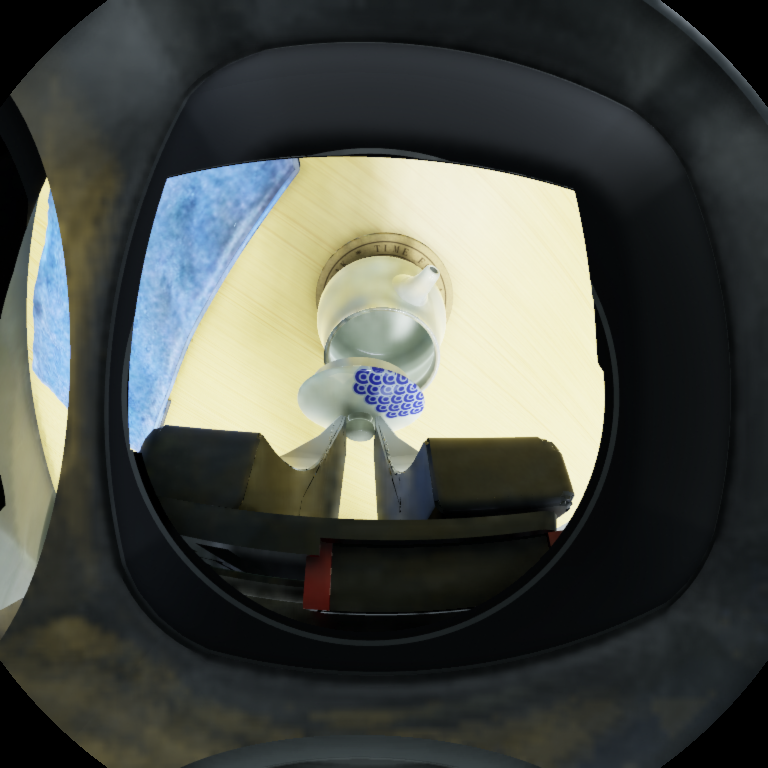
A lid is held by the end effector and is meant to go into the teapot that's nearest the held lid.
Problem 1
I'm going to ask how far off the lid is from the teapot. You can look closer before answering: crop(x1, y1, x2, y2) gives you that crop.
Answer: crop(260, 260, 480, 480)
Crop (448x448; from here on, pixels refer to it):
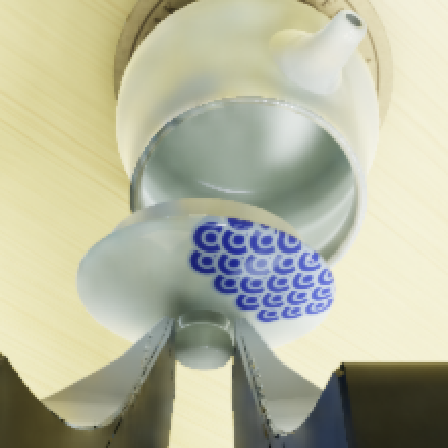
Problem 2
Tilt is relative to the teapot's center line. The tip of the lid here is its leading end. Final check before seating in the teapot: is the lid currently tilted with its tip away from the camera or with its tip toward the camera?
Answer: It is tilted with its tip 18° toward the camera.
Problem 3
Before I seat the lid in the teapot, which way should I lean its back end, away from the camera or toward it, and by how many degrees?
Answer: Toward the camera, by 18 degrees.
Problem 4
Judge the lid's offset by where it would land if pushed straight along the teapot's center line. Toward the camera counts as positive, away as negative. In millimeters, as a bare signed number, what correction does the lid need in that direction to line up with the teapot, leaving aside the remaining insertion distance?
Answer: 8.5
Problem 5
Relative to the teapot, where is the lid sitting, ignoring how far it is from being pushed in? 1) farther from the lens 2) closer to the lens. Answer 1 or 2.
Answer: 1
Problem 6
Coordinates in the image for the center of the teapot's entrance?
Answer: (248, 207)
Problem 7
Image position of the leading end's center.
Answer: (206, 259)
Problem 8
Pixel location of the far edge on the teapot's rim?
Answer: (244, 293)
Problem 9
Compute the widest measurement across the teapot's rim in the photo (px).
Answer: 222
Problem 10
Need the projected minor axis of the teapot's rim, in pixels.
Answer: 187
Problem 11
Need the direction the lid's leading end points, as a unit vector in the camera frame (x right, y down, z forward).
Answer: [0.00, -0.82, 0.58]
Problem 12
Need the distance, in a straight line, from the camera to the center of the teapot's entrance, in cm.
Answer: 17.3 cm
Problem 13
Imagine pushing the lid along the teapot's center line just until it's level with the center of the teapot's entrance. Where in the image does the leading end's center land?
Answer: (208, 232)
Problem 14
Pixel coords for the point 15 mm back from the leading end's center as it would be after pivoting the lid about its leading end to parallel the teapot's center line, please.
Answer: (204, 298)
